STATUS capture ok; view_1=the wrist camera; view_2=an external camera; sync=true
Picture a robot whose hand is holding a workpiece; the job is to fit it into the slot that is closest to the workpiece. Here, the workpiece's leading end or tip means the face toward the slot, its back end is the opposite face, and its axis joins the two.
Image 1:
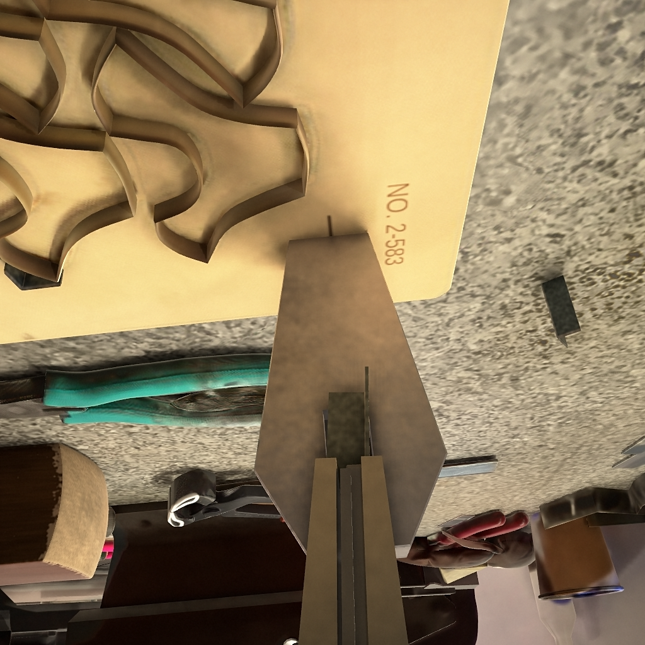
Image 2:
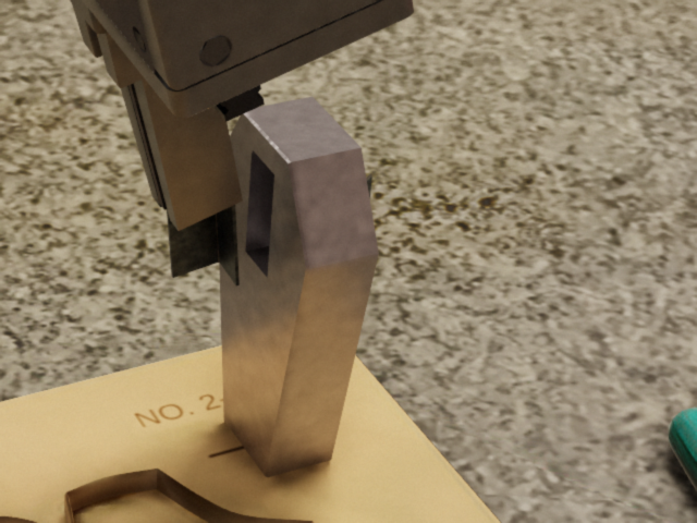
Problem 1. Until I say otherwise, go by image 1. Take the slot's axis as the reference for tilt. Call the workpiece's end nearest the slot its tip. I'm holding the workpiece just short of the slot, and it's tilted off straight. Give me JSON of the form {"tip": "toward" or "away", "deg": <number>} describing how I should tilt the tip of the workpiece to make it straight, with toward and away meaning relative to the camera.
{"tip": "away", "deg": 8}

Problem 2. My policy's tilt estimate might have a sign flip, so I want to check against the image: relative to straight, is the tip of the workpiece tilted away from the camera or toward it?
The tip is tilted toward the camera.

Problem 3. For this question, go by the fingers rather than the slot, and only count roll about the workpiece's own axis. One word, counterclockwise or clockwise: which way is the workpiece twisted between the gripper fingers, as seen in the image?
clockwise

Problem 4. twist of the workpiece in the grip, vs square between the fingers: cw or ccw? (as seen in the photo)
cw

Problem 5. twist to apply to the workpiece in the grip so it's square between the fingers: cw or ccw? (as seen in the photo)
ccw

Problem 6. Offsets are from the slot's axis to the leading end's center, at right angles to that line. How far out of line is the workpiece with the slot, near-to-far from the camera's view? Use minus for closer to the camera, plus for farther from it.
+2 mm

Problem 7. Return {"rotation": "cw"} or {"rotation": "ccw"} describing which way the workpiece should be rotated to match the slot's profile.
{"rotation": "ccw"}

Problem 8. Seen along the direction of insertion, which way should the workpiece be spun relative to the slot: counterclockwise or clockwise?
It should be spun counterclockwise.

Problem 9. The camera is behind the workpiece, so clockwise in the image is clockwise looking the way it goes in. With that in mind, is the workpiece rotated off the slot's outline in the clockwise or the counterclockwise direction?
It's rotated off in the clockwise direction.
